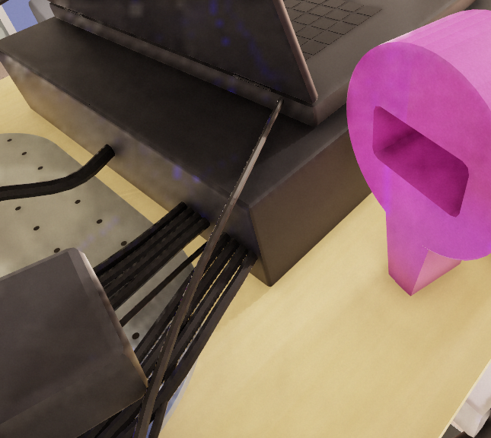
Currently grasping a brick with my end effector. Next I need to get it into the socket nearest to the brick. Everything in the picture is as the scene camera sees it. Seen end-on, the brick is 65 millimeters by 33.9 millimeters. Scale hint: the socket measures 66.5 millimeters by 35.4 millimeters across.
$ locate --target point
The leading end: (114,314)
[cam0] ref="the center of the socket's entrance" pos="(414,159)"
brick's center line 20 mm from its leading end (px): (64,339)
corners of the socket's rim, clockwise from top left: (373,102), (471,166), (457,221), (372,154)
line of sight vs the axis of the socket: 56°
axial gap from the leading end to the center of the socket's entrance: 0.1585 m
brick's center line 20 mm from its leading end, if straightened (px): (65,339)
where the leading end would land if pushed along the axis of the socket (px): (412,156)

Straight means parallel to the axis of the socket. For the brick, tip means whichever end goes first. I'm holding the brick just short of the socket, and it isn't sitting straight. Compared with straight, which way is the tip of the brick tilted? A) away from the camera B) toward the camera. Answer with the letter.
A

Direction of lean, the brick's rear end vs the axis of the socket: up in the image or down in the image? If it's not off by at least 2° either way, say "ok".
ok
